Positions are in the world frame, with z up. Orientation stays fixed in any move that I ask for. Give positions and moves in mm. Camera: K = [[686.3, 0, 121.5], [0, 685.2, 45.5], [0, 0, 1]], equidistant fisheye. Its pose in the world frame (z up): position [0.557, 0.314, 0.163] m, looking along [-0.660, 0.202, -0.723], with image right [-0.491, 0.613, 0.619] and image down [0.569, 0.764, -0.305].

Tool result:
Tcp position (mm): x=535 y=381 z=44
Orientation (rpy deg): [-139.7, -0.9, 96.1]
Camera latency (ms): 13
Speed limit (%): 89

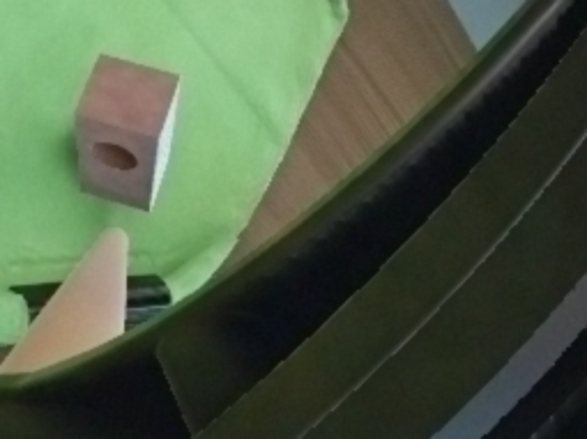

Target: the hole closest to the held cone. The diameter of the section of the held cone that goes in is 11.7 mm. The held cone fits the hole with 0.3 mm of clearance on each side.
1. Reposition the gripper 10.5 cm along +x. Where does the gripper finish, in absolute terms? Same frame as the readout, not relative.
x=640 y=381 z=44
